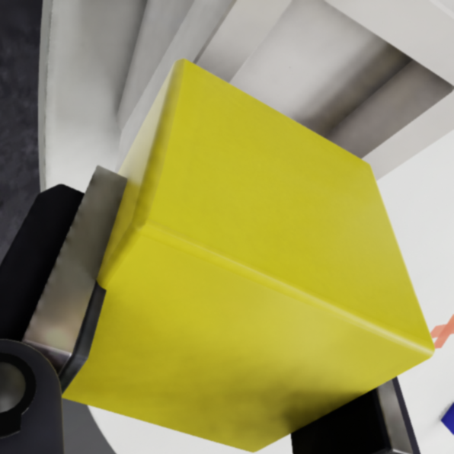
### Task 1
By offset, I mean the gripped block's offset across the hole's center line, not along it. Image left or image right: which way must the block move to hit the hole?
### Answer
Image right
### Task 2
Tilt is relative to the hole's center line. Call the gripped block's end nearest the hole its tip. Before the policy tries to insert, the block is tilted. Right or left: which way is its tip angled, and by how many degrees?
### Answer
Left, 2 degrees
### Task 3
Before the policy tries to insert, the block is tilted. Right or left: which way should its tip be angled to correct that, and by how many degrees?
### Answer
Right, 2 degrees
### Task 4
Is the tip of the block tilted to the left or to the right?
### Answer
The tip is tilted to the left.
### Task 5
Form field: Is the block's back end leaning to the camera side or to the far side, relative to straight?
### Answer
The back end leans 15° to the camera side.
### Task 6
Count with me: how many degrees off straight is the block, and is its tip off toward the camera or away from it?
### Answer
15 degrees, away from the camera.
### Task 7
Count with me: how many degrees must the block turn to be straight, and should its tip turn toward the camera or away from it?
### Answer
15 degrees, toward the camera.
